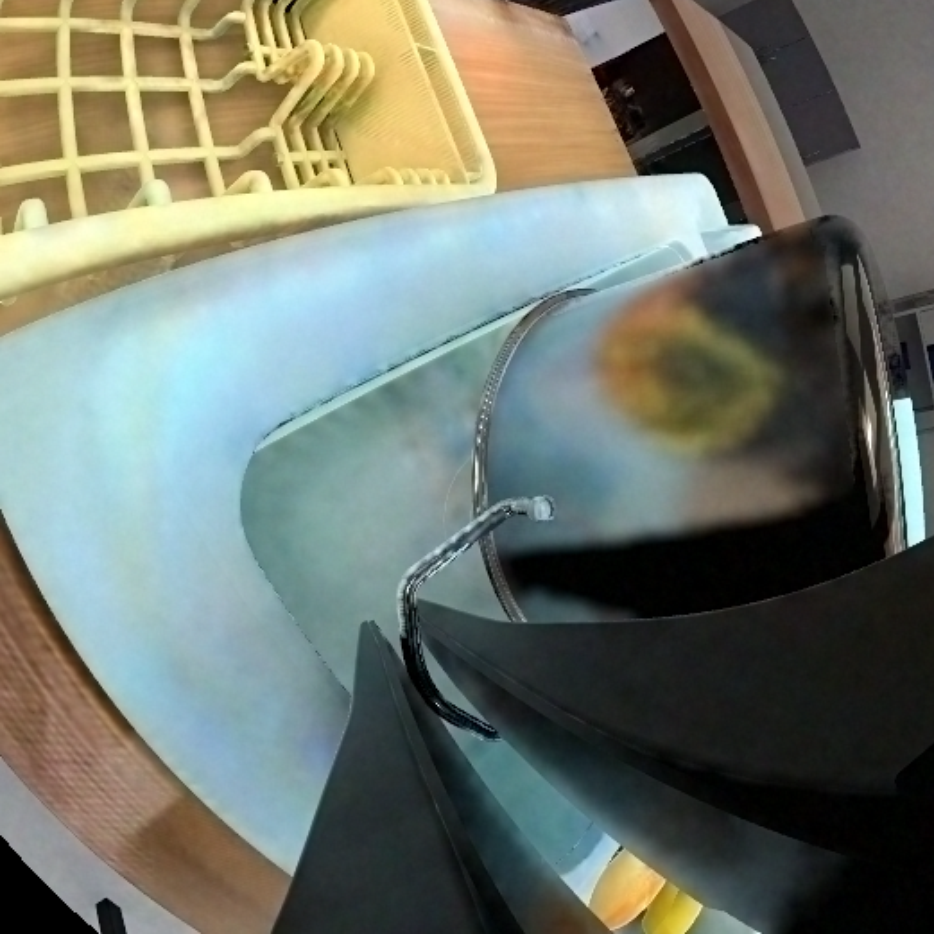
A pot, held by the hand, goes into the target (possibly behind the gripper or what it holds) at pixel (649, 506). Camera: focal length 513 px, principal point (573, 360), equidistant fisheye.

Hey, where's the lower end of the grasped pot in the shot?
(626, 481)
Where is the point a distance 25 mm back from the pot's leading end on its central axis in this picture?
(722, 472)
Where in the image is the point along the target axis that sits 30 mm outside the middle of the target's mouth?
(757, 498)
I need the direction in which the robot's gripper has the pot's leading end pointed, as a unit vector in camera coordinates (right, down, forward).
[-0.76, 0.20, 0.61]
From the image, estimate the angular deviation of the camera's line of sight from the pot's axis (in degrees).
56
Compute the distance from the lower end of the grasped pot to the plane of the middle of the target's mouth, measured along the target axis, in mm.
2.1
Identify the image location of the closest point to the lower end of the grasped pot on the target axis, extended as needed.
(656, 506)
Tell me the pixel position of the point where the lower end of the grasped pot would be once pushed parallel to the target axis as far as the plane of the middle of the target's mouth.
(619, 482)
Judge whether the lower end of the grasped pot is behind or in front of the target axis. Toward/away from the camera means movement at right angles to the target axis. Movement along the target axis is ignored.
in front
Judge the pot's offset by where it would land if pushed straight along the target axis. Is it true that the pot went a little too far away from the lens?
No
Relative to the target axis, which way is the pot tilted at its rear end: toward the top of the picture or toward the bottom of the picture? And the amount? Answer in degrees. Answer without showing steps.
0°
